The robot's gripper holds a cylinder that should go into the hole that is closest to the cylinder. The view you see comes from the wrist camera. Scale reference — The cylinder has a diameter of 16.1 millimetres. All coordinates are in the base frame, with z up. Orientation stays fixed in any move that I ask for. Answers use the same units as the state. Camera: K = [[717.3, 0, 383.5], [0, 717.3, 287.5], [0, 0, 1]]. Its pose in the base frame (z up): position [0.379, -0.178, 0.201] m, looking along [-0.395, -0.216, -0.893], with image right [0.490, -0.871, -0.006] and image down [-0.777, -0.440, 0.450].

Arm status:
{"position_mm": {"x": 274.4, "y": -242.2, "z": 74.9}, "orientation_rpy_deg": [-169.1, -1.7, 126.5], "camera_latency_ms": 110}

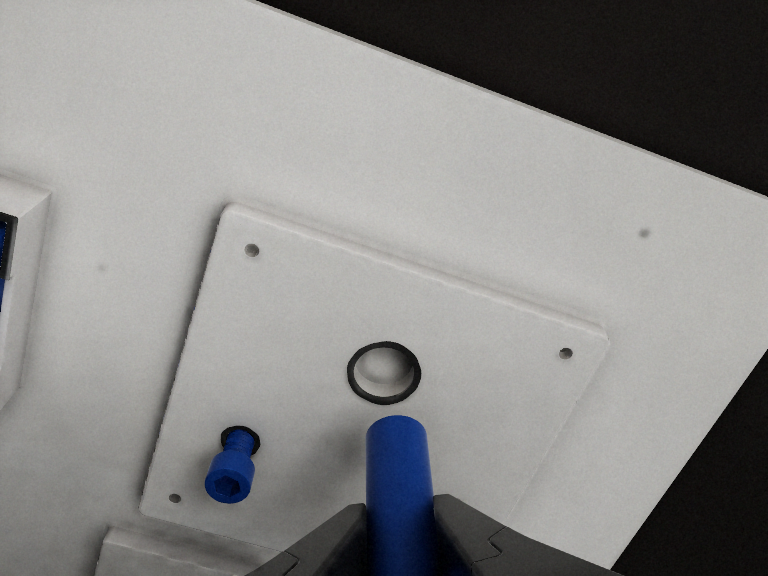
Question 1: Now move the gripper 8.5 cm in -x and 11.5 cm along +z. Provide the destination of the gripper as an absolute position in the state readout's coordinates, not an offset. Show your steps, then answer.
Now at {"x": 274.4, "y": -242.2, "z": 74.9}
Move by {"x": -85.0, "y": 0.0, "z": 115.0}
x: 274.4 - 85.0 = 189.4
y: -242.2 + 0.0 = -242.2
z: 74.9 + 115.0 = 189.9
Final answer: {"x": 189.4, "y": -242.2, "z": 189.9}

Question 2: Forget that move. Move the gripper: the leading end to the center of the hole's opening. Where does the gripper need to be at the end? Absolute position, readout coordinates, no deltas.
{"x": 278.6, "y": -236.0, "z": 55.0}

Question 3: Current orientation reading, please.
[-169.1, -1.7, 126.5]
